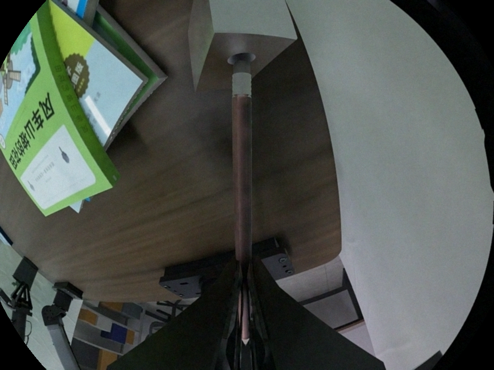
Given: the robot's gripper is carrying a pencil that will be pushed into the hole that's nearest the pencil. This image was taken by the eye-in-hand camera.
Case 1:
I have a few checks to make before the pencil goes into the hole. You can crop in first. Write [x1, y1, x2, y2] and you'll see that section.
[200, 40, 300, 140]
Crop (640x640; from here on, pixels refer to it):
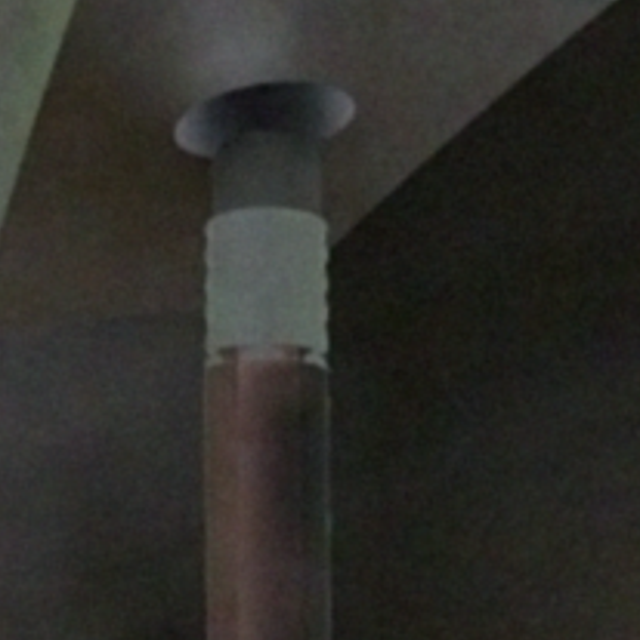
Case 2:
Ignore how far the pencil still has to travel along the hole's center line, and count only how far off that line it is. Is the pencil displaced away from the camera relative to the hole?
Yes
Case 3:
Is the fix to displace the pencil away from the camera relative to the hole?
No
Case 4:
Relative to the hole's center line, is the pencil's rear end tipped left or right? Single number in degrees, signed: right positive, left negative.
-9
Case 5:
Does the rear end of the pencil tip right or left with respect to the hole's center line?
left
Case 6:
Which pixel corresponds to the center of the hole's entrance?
[264, 122]
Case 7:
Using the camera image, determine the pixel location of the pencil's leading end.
[266, 145]
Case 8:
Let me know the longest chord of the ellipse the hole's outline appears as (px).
182
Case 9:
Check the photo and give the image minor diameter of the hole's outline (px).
73
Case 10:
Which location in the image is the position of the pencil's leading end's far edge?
[269, 164]
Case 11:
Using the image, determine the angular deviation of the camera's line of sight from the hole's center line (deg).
64
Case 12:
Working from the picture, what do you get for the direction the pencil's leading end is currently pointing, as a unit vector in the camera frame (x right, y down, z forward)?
[-0.01, -0.97, -0.24]
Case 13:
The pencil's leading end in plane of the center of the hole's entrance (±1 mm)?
yes
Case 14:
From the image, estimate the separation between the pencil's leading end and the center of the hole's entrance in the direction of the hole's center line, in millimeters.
0.7
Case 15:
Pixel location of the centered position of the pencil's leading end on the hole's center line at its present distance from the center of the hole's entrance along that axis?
[266, 131]
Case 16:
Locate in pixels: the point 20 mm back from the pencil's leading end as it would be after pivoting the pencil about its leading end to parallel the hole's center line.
[317, 426]
